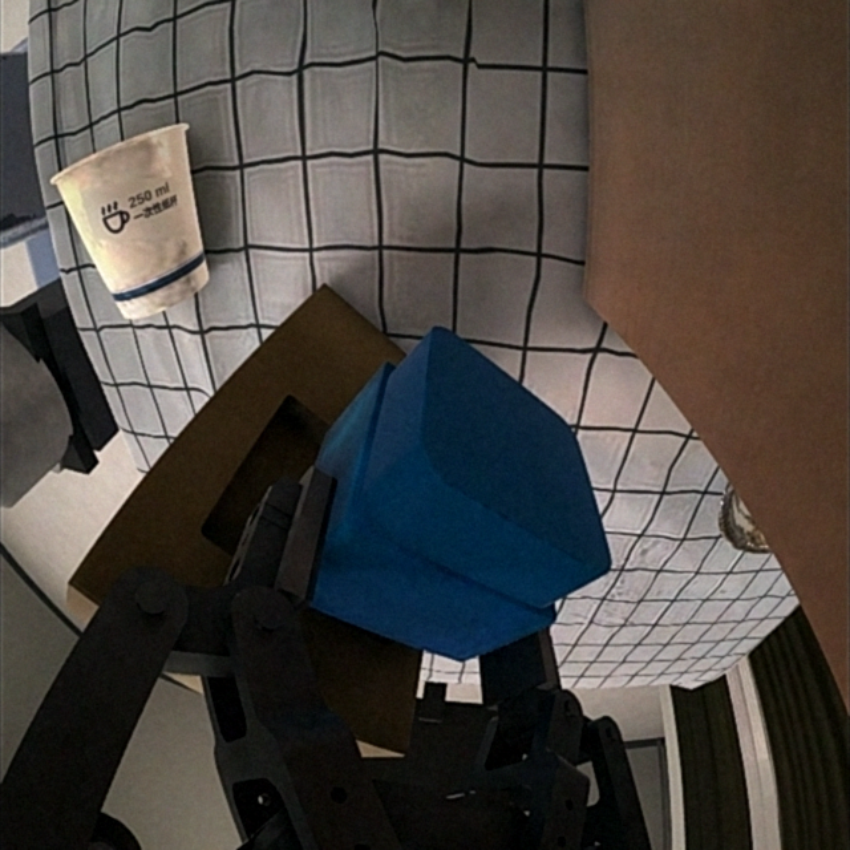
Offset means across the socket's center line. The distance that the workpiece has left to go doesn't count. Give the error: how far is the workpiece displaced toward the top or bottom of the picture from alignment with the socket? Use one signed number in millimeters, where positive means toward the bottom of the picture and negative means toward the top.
+18.5 mm

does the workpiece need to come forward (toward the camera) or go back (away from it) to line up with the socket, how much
forward, 3.2 mm

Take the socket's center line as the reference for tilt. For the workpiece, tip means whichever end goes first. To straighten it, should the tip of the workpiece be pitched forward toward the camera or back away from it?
The tip should be pitched forward toward the camera.

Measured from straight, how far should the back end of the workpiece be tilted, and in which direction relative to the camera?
2°, away from the camera

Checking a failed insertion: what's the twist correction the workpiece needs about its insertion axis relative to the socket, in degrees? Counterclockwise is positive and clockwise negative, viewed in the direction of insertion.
-4°

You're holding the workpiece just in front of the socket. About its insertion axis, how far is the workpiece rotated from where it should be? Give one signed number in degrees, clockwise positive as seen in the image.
-4°

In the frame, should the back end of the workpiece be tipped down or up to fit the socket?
down
